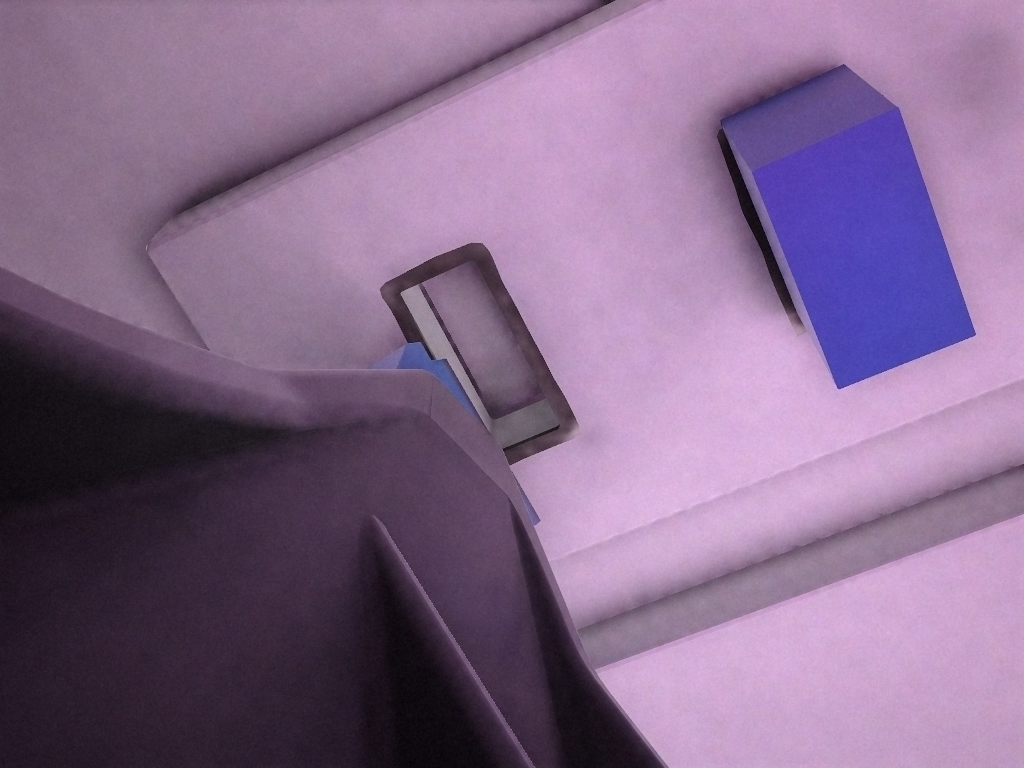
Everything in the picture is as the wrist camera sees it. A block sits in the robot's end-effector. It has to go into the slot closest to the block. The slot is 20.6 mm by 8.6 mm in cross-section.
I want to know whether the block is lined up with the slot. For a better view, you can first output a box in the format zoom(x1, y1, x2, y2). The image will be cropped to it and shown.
zoom(200, 160, 730, 690)
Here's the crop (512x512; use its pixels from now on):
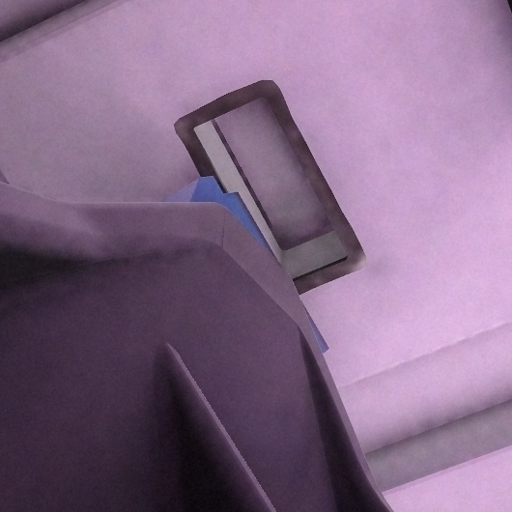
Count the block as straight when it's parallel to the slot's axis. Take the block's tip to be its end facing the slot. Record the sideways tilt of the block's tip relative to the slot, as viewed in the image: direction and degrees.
Right, 17°
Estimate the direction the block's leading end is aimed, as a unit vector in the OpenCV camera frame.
[0.27, -0.07, 0.96]
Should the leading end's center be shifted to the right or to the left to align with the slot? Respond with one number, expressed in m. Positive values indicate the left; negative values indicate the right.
-0.0004
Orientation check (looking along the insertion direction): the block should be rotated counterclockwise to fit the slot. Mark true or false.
False
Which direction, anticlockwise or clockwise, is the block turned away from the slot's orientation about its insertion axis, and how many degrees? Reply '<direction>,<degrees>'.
anticlockwise,9
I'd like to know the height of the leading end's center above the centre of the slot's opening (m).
0.0067
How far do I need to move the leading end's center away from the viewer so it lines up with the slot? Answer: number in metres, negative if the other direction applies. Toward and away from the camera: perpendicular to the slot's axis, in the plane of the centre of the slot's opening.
-0.0071
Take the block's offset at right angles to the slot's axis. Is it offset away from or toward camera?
Away
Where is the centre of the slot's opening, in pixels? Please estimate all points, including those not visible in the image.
(272, 195)
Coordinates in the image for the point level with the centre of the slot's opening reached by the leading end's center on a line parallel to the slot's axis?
(261, 254)
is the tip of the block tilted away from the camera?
yes
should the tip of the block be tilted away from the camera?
no
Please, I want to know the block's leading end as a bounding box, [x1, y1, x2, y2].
[186, 190, 329, 379]
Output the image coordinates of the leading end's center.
(257, 284)
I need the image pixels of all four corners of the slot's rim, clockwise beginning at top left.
(189, 128), (265, 94), (350, 258), (278, 288)
